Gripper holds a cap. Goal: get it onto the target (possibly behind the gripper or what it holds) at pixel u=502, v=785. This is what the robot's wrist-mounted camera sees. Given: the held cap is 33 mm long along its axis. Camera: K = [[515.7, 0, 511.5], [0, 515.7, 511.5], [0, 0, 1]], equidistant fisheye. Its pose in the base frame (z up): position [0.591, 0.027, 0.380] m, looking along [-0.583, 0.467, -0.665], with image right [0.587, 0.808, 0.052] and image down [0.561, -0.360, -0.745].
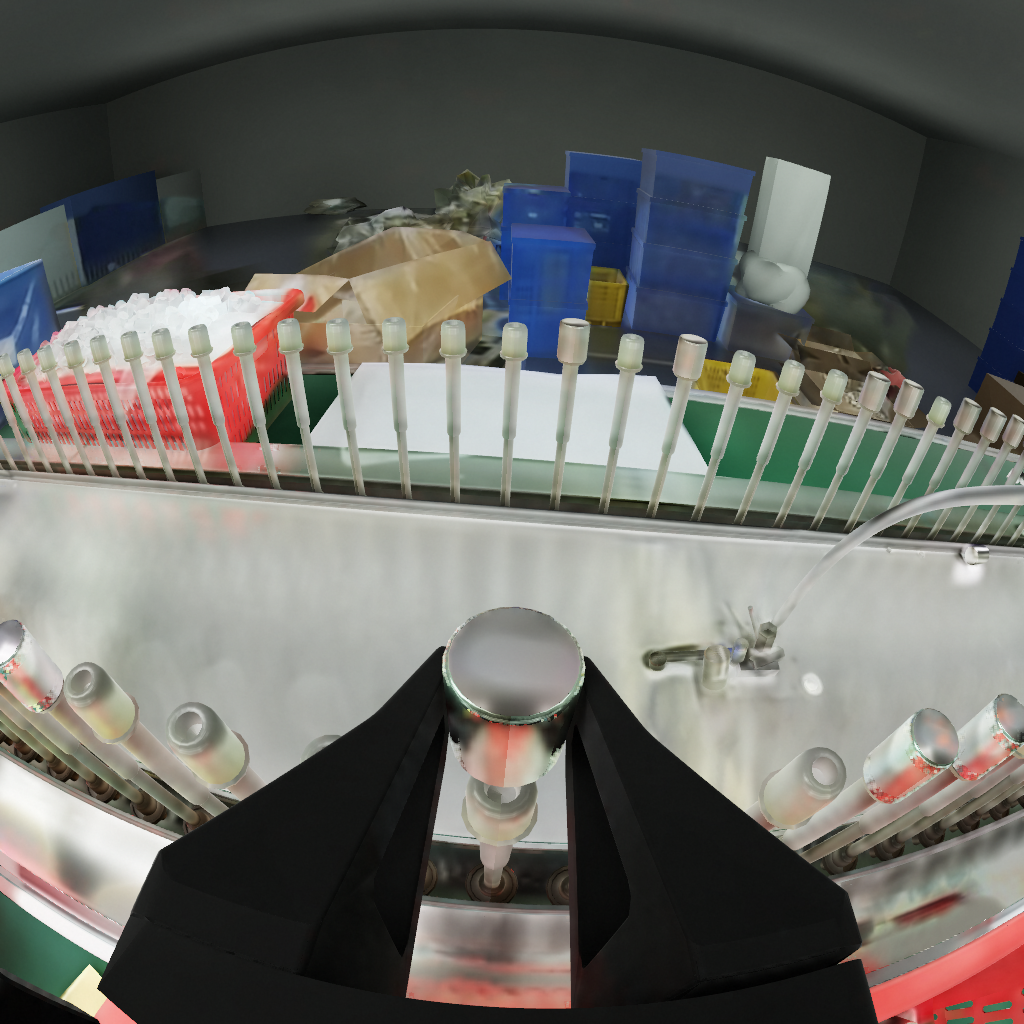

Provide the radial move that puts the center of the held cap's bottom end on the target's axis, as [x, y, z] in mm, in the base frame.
[1.9, -1.2, 0.0]
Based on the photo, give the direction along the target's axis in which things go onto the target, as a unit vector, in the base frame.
[0.00, 0.00, -1.00]
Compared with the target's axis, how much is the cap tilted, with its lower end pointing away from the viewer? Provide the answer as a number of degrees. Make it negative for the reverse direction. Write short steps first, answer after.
If it were straight, the cap would be seen about 24° from end-on
It's seen about 25° from end-on
Its top leans 25 - 24 = 1° away from the viewer, so its lower end points toward the viewer
Answer: -1
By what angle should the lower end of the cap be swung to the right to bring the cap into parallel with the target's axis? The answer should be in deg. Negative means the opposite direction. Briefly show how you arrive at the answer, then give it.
Lower end at [507, 735]
30 mm back along its center line: [513, 665]
If it were straight, that would be at [514, 669]
The difference has a component of 1.1 px to the left
At about 5.61 px/mm, that's 1.1 / 5.61 = 0.2 mm
Its top leans asin(0.2 / 30) = 0° that way
Answer: 0
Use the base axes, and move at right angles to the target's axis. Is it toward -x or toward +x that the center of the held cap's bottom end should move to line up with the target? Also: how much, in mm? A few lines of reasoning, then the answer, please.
Move to the right ≈ 0.3 mm, along [0.67, 0.75, 0.00]
Move away from the viewer ≈ -2.2 mm, along [-0.75, 0.67, 0.00]
x: 0.3 × 0.67 + -2.2 × -0.75 = 1.9 mm
Answer: 1.9 mm +x
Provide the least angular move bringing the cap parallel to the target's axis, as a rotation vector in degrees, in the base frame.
[1, 2, 0]
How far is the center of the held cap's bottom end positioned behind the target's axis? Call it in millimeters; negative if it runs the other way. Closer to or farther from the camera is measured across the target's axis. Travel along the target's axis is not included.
2.2
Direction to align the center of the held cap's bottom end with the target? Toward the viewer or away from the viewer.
toward
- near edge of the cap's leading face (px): [500, 787]
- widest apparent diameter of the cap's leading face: 113 px
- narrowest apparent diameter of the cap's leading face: 99 px
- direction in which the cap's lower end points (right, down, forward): [-0.05, 0.76, 0.64]
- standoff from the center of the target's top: 31.5 mm
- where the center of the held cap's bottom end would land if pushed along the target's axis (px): [502, 778]
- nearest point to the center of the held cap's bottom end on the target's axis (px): [507, 744]
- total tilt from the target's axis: 2°
